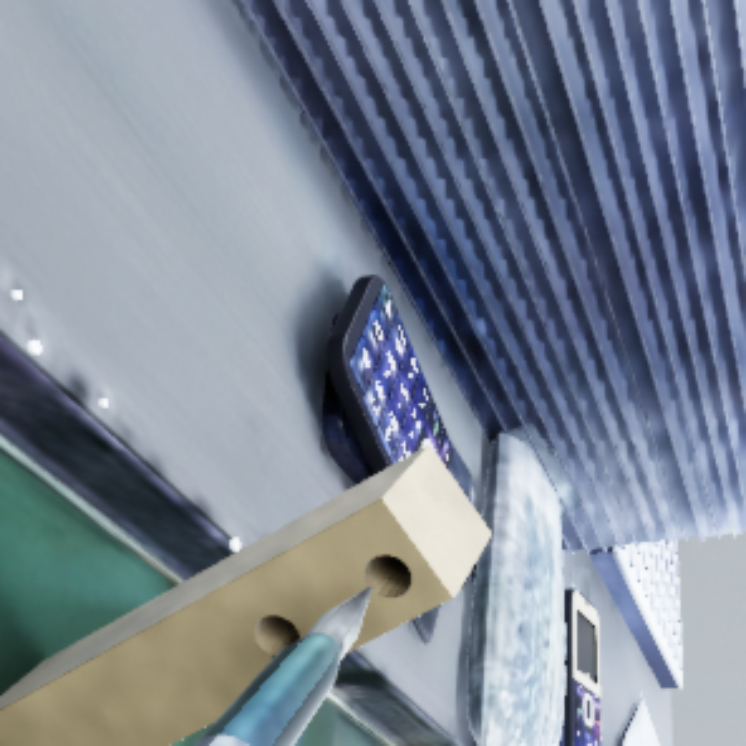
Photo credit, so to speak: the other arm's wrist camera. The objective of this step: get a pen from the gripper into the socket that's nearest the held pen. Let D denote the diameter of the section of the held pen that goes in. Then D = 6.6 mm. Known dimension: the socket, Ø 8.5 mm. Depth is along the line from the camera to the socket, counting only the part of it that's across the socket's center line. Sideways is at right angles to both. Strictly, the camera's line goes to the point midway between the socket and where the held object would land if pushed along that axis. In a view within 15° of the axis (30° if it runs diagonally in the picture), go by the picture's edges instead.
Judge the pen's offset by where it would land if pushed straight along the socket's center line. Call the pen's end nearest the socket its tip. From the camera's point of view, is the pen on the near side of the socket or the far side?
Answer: The far side.
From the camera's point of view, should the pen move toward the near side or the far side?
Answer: Toward the near side.
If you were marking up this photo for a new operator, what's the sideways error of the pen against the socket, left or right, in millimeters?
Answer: Left, 1.3 mm
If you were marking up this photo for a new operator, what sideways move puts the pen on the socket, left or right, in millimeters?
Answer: Right, 1.3 mm
